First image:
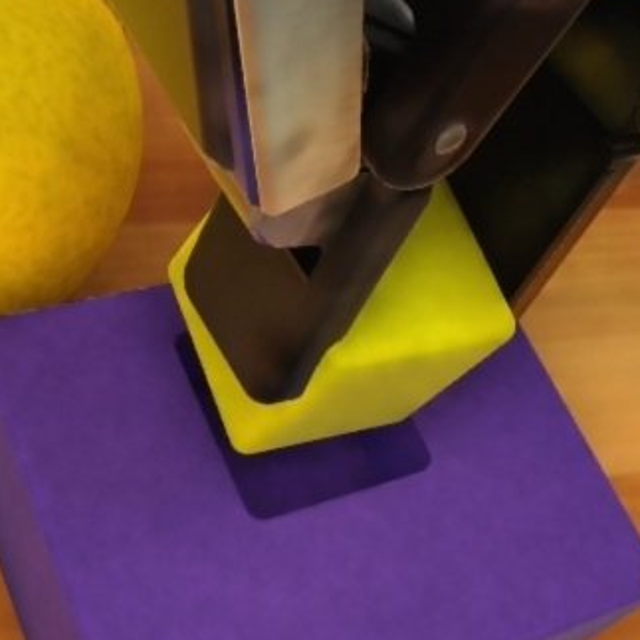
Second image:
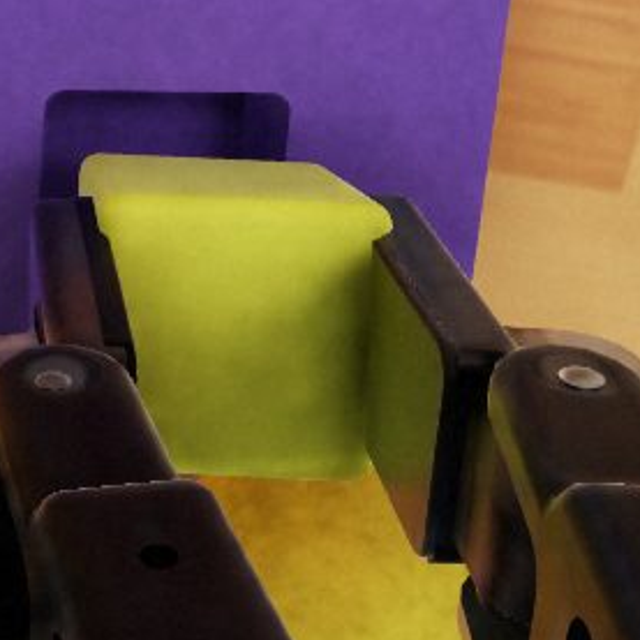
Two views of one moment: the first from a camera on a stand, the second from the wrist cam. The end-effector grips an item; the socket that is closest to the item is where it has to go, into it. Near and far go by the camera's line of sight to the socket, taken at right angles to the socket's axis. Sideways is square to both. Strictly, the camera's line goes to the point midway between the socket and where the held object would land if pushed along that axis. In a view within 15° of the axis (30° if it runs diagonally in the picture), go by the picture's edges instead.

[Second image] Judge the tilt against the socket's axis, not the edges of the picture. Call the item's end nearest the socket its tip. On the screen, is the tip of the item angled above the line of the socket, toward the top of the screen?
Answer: No
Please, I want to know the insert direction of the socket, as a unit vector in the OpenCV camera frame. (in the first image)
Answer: [-0.32, 0.51, 0.80]
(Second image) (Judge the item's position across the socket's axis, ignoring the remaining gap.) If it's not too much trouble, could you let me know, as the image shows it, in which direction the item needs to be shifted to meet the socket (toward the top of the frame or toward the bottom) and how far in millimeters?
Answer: Toward the top of the frame, 6.0 mm
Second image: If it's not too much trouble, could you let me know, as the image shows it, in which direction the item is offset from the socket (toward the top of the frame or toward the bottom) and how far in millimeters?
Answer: Toward the bottom of the frame, 6.0 mm
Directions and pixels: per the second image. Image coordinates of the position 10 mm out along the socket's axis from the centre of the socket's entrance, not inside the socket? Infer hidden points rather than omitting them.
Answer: [182, 237]
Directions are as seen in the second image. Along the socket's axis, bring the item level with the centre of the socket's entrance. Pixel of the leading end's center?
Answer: [179, 257]
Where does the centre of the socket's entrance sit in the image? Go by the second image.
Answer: [160, 212]
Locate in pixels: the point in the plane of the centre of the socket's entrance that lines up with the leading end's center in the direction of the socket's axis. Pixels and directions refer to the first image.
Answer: [270, 371]
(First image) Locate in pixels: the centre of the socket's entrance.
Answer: [304, 401]
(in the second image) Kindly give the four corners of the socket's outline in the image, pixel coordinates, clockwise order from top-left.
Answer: [45, 89], [292, 93], [268, 328], [30, 328]
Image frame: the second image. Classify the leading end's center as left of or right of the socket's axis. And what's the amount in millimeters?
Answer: Right, 2.7 mm
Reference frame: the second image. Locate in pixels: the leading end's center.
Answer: [194, 276]
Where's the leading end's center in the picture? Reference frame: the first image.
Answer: [284, 347]
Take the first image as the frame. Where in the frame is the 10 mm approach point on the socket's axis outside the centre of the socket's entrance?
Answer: [327, 366]
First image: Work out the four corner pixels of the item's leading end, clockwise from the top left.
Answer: [159, 267], [329, 249], [402, 423], [231, 461]
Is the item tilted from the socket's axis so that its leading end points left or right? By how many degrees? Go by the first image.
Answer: Left, 9.7°
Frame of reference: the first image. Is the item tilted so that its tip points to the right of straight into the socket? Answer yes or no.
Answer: no
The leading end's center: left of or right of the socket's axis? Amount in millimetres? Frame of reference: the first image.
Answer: Left, 6.4 mm
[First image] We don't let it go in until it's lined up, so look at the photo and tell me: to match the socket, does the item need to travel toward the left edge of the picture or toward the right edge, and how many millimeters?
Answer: Toward the right edge, 6.4 mm
